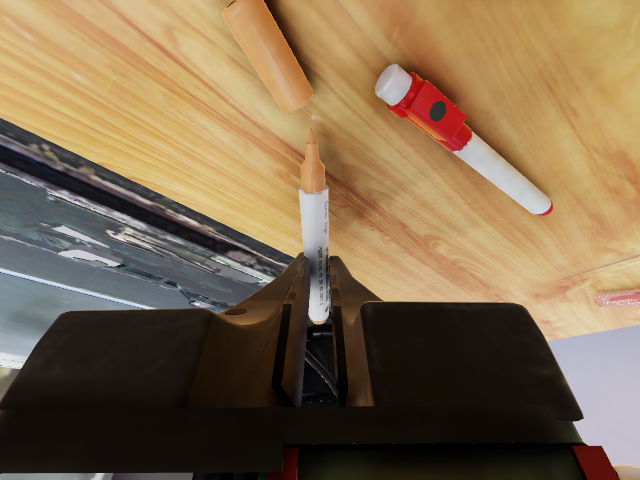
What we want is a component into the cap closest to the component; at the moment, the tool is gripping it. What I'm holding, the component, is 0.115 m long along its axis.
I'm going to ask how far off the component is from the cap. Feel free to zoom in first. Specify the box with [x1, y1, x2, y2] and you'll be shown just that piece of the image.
[230, 80, 380, 230]
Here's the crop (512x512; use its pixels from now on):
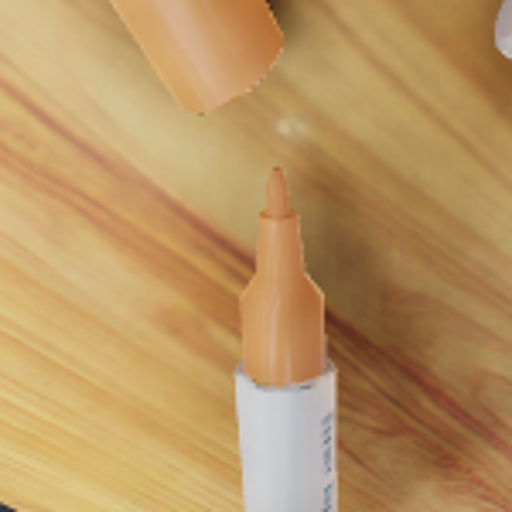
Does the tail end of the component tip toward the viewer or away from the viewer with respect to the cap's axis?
Toward
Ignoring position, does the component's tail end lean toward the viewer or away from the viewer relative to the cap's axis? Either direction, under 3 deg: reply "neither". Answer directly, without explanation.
Toward
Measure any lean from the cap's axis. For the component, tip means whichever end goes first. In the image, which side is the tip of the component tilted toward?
Right
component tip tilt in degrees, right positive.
29.8
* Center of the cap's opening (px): (232, 74)
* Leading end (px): (276, 167)
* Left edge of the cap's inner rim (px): (188, 106)
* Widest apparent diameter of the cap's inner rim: 108 px
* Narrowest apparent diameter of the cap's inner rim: 41 px
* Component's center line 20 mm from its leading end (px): (283, 336)
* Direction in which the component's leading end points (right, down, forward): [-0.02, -0.79, -0.61]
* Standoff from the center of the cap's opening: 0.0108 m
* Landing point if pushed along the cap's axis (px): (224, 82)
